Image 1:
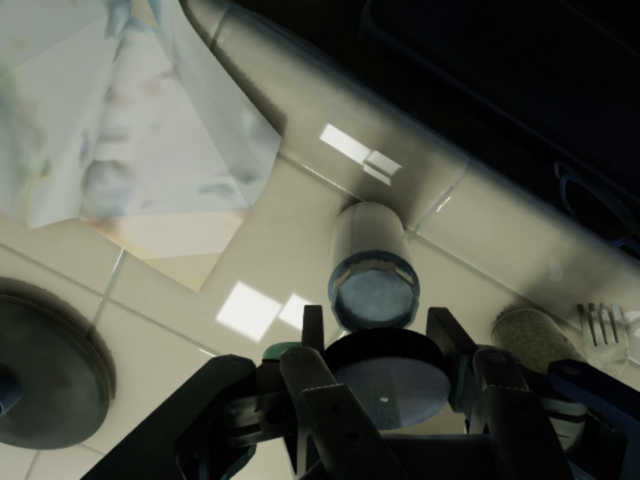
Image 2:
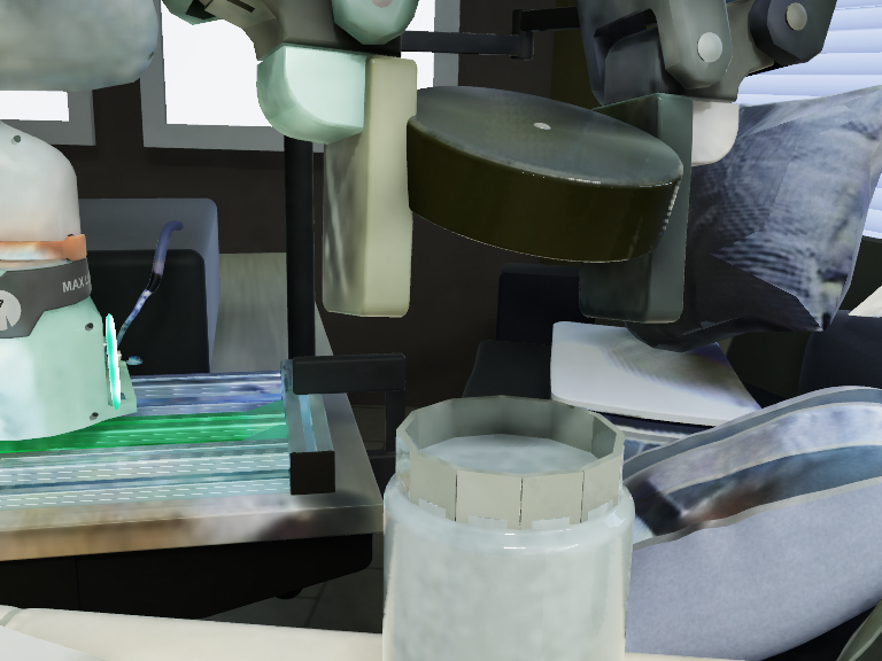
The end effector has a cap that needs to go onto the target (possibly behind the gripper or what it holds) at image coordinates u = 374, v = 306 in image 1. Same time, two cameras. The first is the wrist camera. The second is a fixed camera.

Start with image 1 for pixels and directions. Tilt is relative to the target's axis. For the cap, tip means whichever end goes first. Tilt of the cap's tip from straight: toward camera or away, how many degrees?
Toward, 16°
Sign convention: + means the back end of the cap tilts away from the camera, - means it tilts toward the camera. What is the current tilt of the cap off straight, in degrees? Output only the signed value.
+16
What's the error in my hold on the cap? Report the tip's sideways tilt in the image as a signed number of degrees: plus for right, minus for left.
-2°
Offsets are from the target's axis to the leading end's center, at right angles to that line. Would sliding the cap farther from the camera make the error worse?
Yes
